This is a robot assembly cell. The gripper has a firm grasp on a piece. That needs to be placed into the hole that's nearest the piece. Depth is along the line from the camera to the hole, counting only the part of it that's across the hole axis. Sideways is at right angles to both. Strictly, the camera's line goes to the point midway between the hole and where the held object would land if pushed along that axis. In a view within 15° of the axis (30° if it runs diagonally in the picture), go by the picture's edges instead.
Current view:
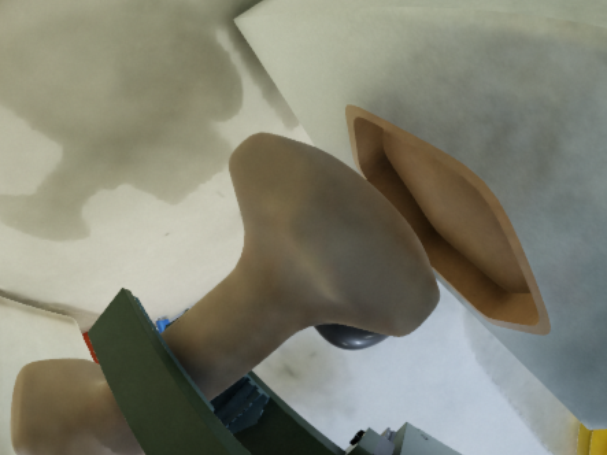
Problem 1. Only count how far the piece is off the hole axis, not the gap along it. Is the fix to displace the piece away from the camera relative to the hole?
No
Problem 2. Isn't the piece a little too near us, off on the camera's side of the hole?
No
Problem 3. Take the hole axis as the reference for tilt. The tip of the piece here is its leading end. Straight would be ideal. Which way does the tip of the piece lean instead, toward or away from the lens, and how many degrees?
Away from the lens, 1.5°
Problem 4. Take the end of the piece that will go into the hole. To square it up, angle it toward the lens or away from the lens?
Toward the lens
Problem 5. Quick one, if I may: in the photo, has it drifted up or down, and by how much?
Up, 20.8 mm
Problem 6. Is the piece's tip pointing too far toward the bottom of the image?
No
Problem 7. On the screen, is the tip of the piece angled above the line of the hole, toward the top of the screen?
Yes
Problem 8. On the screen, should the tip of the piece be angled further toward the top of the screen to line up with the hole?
No
